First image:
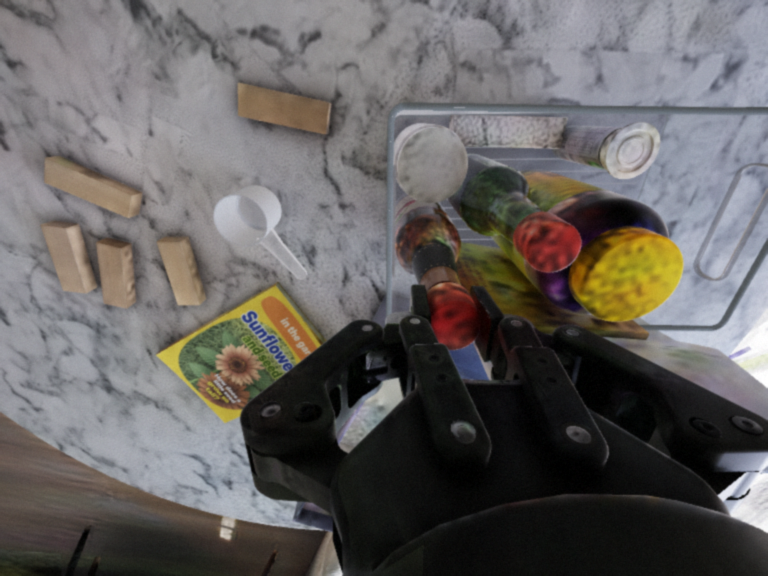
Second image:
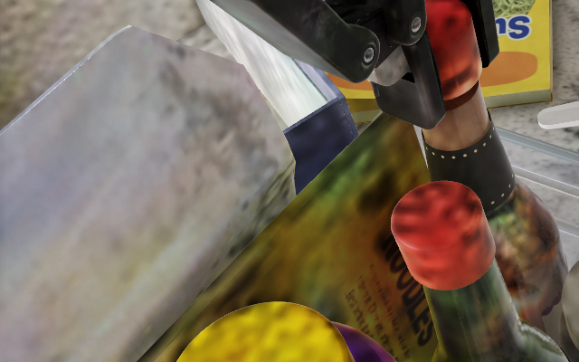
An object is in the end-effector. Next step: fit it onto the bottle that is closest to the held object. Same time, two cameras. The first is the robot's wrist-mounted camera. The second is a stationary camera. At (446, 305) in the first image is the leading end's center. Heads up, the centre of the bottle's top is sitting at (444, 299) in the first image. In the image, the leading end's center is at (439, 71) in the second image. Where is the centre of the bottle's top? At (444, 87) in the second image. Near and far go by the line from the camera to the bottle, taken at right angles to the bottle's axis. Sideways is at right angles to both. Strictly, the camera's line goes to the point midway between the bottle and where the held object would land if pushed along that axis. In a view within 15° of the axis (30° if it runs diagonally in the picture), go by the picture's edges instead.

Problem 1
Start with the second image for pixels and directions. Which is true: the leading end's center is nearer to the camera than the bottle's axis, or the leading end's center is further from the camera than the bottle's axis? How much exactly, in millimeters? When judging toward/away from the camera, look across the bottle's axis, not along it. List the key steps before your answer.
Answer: The second image: leading end at (439, 71), bottle at (444, 87)
The first image: leading end at (446, 305), bottle at (444, 299)
Let g be the gap along the axis, d the offset away from the second image's camera, and s the offset to the right in the second image
s ≈ 0.0 mm
In the second image it looks 4.9 mm out along the axis: 0.74 g + 0.67 d = 4.9
In the first image it looks -0.3 mm across the axis (right is positive): -0.91 d - 0.42 s = -0.3
Solving: g = 6.3 mm, d = 0.3 mm
=> 0.3 mm further
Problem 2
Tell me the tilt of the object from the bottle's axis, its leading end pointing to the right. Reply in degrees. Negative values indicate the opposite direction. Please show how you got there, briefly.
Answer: Leading end at (439, 71)
20 mm back along its center line: (429, 22)
If it were straight, that would be at (425, 22)
The difference has a component of 4.0 px to the right
At about 3.47 px/mm, that's 4.0 / 3.47 = 1.2 mm
Its tail end leans asin(1.2 / 20) = 3° that way, so its leading end points to the left
=> -3
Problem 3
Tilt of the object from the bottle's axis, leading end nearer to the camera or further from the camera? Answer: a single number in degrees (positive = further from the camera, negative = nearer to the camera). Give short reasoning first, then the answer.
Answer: If it were straight, the object would be seen about 49° from end-on
It's seen about 47° from end-on
Its tail end leans 49 - 47 = 2° nearer to the camera, so its leading end points further from the camera
=> +2
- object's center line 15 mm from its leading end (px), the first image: (451, 319)
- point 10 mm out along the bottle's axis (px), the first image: (448, 308)
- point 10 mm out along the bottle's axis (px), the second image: (437, 63)
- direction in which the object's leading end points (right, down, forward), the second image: [0.25, 0.64, 0.73]
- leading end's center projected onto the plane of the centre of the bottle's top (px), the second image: (444, 86)
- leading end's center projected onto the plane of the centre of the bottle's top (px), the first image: (444, 299)
